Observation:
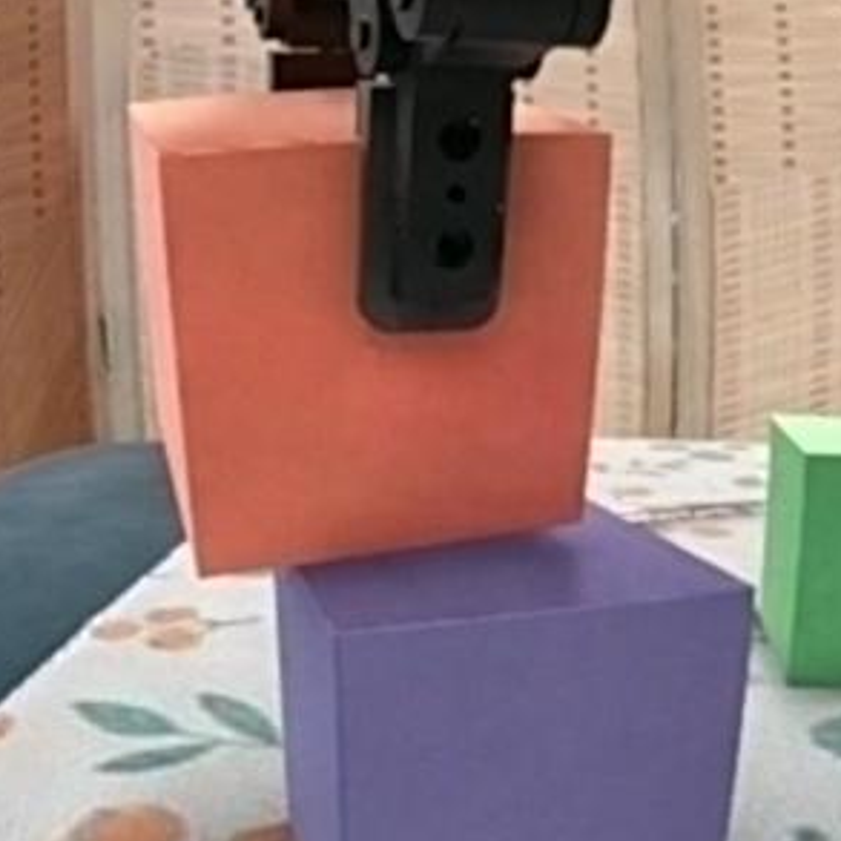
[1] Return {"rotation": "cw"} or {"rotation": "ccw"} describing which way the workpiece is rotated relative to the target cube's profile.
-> {"rotation": "ccw"}
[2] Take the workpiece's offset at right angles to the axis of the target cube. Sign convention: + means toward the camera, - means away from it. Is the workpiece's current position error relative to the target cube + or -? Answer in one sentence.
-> The error is -.
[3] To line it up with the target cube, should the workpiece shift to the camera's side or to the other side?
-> the camera's side
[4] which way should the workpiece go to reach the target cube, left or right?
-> right
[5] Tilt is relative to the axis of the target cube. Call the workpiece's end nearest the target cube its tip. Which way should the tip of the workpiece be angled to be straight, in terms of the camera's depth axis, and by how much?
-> Toward the camera, 16°
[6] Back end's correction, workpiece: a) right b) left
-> b
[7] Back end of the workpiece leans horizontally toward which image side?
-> Right
